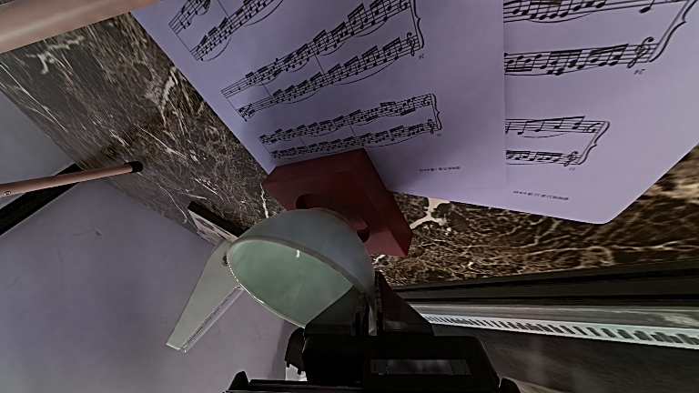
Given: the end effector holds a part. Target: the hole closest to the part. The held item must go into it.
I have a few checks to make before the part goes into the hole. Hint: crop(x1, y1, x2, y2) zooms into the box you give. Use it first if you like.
crop(240, 140, 440, 340)
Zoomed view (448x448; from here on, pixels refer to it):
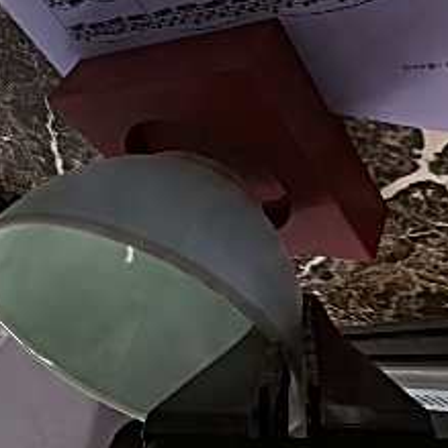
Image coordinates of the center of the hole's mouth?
(205, 182)
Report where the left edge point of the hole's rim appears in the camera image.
(124, 139)
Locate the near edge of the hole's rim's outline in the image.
(227, 139)
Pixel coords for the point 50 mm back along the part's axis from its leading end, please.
(143, 312)
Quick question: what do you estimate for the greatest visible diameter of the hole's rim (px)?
183 px
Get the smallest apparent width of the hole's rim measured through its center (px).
83 px
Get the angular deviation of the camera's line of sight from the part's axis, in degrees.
54°
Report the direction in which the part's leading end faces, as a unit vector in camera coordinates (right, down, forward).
[0.30, -0.62, 0.72]
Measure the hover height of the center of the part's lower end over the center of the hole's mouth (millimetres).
9.4 mm
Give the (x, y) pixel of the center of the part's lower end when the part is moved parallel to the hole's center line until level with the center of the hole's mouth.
(208, 185)
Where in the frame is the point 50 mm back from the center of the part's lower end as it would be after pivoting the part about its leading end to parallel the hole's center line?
(136, 319)
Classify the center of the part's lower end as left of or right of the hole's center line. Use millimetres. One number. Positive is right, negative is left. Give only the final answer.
+1.6
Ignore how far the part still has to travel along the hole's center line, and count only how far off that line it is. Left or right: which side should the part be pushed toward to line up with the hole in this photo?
left
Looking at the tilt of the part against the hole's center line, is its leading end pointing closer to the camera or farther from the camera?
Farther
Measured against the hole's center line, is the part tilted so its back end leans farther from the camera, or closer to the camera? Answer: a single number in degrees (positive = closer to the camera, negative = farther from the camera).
+12
